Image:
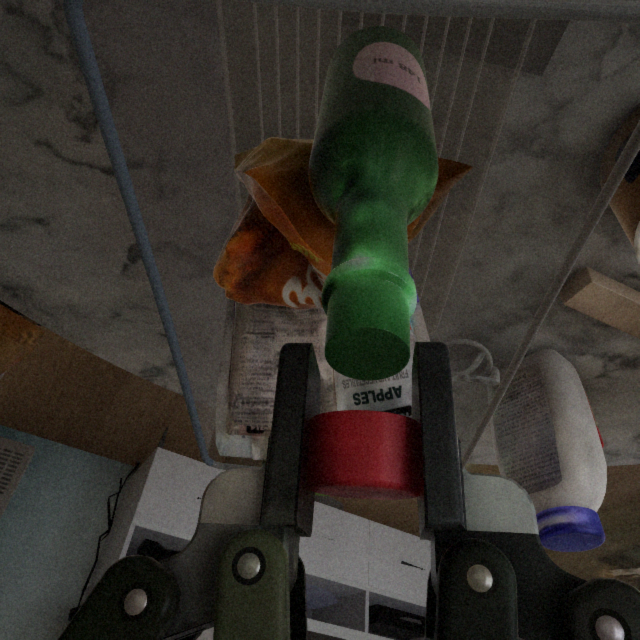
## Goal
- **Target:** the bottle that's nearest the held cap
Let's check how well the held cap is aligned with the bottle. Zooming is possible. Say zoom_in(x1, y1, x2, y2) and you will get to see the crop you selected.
zoom_in(210, 230, 510, 530)
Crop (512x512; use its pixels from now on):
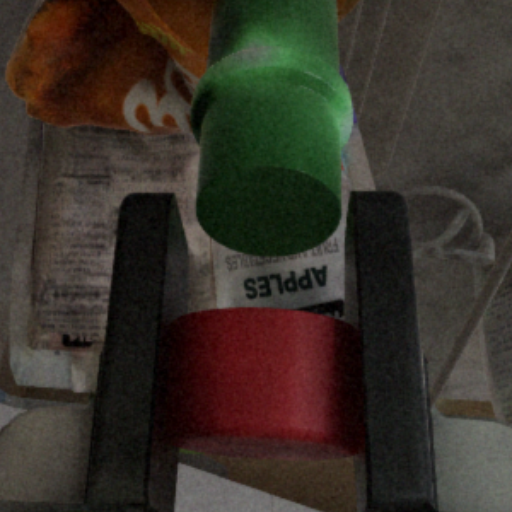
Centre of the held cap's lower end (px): (263, 332)
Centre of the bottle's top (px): (267, 214)
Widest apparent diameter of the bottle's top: 147 px
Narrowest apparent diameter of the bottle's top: 91 px
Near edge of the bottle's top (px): (269, 165)
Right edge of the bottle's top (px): (342, 217)
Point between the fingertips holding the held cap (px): (265, 221)
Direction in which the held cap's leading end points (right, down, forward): [0.07, -0.90, 0.43]
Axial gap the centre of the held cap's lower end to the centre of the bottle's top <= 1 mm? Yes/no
No
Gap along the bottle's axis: 20.8 mm
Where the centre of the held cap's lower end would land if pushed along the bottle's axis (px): (267, 204)
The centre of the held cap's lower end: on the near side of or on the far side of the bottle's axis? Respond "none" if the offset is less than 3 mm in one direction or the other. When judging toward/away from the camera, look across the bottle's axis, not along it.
none
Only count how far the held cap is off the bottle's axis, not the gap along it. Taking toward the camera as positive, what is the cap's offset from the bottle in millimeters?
2.3 mm
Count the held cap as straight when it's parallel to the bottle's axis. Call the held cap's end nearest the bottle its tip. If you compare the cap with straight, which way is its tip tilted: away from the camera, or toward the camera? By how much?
Toward the camera, 17.1 degrees
